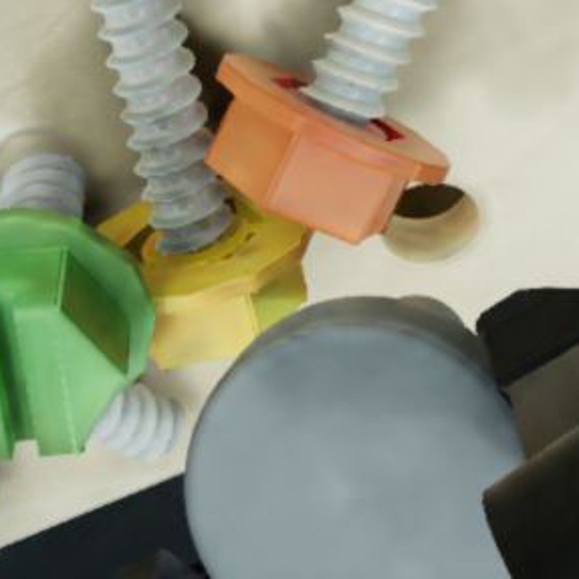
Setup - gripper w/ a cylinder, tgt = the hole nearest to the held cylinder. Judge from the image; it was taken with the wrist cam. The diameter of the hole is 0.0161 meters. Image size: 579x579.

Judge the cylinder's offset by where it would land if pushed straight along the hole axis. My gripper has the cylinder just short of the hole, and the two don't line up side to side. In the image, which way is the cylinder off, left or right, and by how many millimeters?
Left, 4.9 mm
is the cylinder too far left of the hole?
yes
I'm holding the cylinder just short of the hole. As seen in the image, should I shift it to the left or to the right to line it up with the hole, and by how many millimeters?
To the right, 4.9 mm
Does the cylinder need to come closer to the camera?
No.
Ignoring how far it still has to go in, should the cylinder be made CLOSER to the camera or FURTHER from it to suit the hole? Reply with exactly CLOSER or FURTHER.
FURTHER
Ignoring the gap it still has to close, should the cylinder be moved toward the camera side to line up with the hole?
No
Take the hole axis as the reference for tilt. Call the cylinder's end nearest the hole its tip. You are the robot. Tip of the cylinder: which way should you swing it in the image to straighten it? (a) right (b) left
b
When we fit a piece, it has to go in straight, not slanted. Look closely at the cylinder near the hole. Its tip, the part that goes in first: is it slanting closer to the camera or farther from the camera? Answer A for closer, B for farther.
B
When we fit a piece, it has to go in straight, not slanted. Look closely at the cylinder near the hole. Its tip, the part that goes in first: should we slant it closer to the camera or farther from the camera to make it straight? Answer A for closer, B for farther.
A
